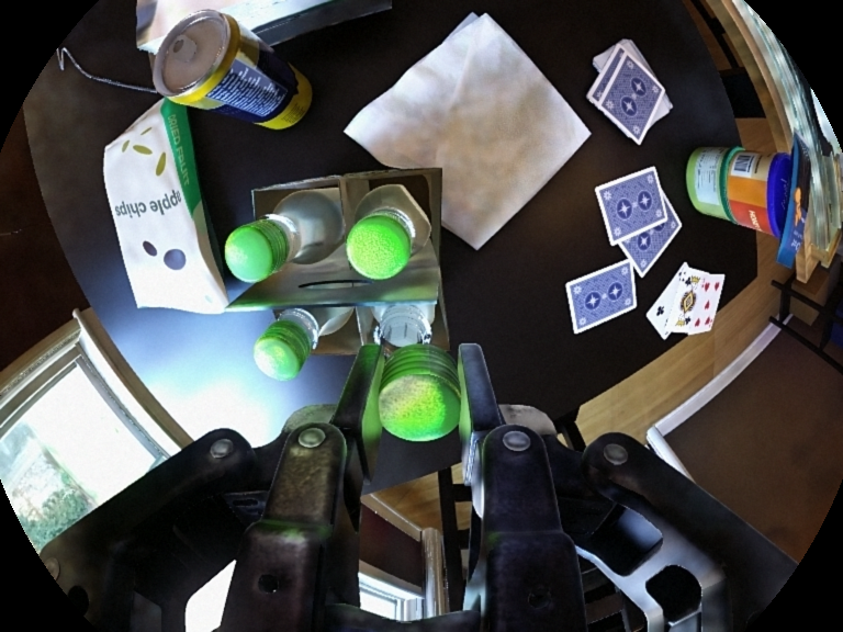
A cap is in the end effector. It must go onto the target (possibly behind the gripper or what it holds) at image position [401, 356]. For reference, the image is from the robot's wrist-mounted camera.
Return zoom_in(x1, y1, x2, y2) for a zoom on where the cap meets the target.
zoom_in(340, 230, 560, 450)
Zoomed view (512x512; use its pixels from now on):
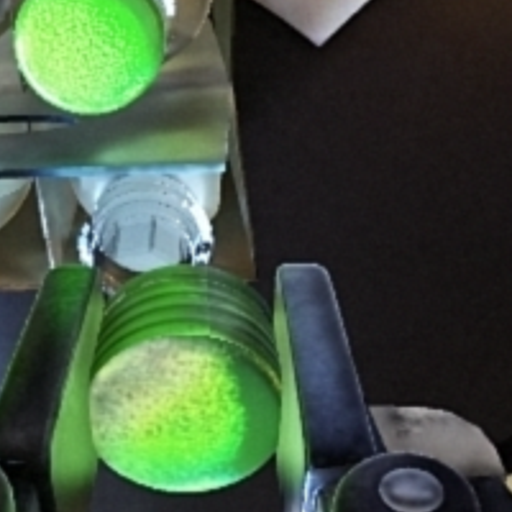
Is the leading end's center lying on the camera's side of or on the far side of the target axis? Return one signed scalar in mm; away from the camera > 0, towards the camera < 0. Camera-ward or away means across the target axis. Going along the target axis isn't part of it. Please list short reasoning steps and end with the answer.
Leading end at (185, 343), target at (141, 293)
Gap along the axis ≈ 35.1 mm
Pushed straight on, it lands at (182, 232)
Its miss has a component of 63.0 px towards the camera
Scale that way ≈ 4.68 px/mm
Offset = 63.0 / 4.68 = 13.5 mm
=> -13.5
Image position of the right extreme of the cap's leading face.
(276, 346)
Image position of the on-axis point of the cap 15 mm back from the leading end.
(185, 410)
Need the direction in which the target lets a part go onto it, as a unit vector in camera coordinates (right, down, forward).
[-0.02, -0.41, 0.91]
